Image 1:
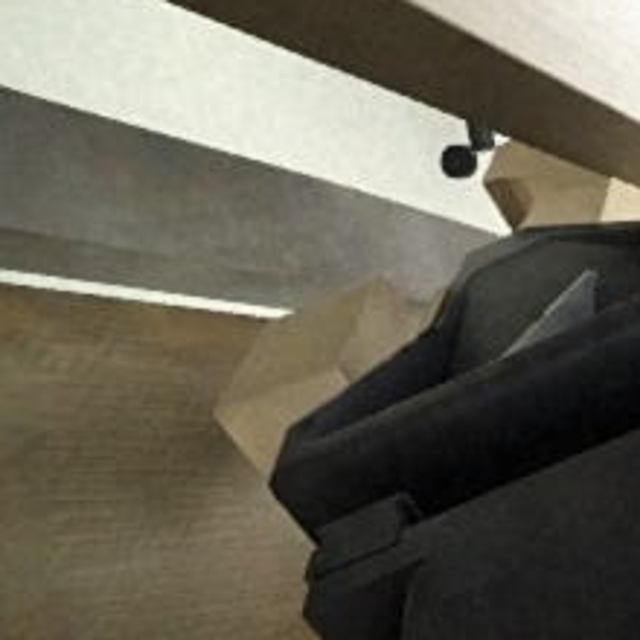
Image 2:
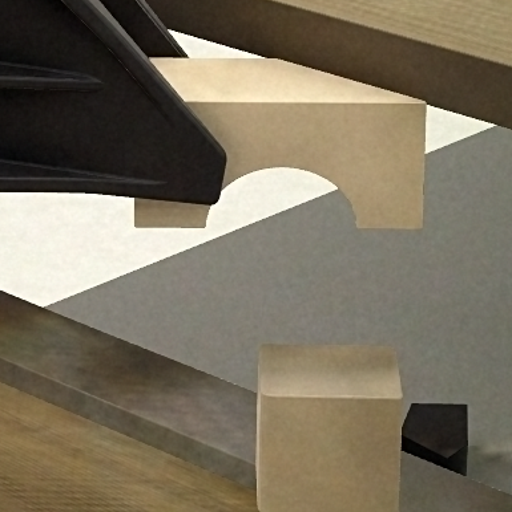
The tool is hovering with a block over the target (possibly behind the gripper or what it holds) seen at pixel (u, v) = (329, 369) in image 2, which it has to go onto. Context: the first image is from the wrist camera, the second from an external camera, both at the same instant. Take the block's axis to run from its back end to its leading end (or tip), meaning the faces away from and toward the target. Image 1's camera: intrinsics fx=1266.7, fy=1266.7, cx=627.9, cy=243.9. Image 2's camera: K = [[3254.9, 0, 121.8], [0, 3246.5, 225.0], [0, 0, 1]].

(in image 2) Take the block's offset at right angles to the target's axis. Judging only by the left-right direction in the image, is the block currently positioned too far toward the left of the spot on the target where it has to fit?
Yes
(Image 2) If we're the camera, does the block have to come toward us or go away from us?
toward us
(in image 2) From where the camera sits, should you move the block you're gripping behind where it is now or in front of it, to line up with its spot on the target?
In front
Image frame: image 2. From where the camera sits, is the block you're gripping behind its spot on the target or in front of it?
Behind
